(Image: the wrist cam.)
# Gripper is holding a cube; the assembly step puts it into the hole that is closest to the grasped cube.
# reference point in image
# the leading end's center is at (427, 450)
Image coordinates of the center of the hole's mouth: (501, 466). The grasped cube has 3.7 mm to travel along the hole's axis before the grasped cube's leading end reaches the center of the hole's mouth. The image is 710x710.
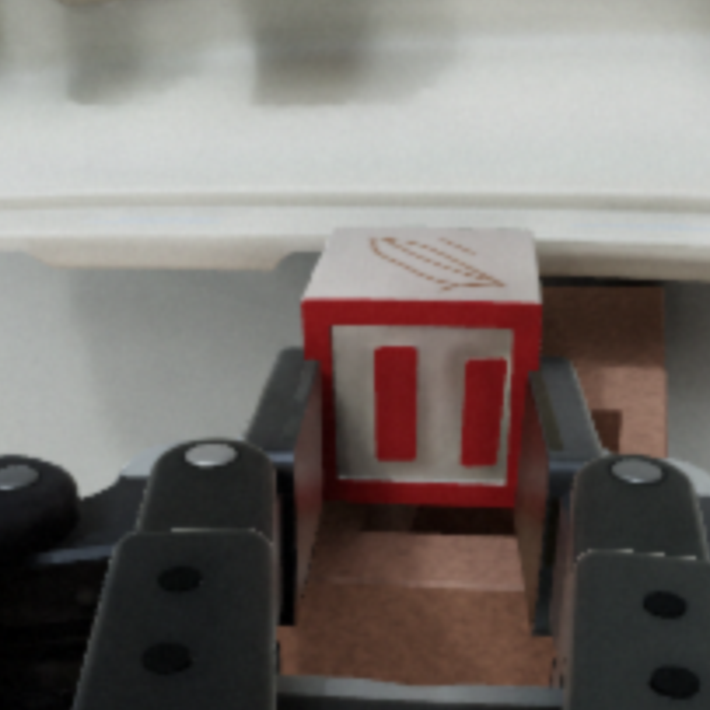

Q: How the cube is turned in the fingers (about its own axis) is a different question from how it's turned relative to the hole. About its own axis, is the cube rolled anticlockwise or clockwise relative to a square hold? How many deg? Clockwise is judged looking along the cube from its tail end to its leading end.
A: Clockwise, 3°
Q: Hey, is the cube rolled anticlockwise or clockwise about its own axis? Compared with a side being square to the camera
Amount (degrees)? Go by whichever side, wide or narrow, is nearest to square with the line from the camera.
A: Clockwise, 3°
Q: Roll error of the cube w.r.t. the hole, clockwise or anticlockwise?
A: Anticlockwise
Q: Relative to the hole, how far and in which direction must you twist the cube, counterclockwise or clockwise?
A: Twist it 8° clockwise.
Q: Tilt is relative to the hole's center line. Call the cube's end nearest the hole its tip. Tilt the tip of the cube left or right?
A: Right
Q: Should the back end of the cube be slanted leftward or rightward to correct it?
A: It should be slanted leftward.
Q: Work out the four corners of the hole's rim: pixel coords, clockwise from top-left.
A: (410, 408), (621, 410), (613, 540), (360, 531)
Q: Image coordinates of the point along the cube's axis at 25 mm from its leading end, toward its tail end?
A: (427, 292)
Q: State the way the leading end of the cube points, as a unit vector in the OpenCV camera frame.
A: [0.04, 0.85, 0.53]
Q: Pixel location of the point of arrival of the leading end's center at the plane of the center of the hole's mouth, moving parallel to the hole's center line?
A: (430, 471)
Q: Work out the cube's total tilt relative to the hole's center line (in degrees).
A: 6°
